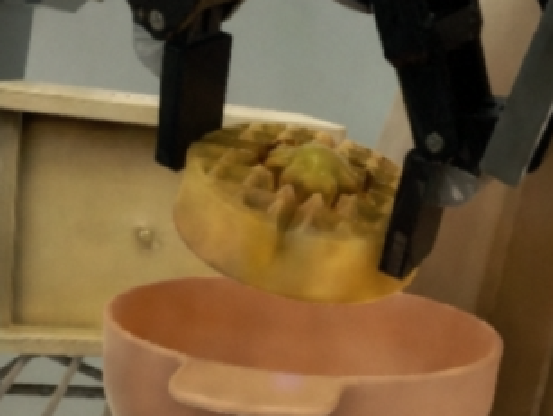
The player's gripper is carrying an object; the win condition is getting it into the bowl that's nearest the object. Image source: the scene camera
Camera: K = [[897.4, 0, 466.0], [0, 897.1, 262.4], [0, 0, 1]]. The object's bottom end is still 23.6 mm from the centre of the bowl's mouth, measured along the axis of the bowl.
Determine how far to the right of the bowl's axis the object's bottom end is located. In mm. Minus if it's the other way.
-6
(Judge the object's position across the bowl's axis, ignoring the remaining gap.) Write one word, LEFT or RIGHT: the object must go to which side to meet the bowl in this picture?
RIGHT
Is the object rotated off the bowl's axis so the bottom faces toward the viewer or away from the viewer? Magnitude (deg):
away, 20 deg
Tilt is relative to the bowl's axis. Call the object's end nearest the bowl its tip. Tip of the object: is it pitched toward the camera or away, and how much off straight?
Away, 20°
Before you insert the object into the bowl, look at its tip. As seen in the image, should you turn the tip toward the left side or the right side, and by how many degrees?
The right side, 8 degrees
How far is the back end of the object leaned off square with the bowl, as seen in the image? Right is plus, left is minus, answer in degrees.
8°
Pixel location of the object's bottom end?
(298, 239)
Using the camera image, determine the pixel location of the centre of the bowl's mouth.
(311, 317)
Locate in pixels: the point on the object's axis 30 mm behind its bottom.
(320, 150)
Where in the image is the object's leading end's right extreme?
(414, 264)
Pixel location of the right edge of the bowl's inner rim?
(493, 333)
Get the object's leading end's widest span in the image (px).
245 px
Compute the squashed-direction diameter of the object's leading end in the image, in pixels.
116 px
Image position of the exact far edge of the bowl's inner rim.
(313, 279)
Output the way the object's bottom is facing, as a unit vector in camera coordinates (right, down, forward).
[-0.30, 0.84, 0.46]
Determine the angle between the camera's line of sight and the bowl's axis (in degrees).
76 deg
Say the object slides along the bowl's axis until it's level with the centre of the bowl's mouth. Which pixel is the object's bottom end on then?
(290, 315)
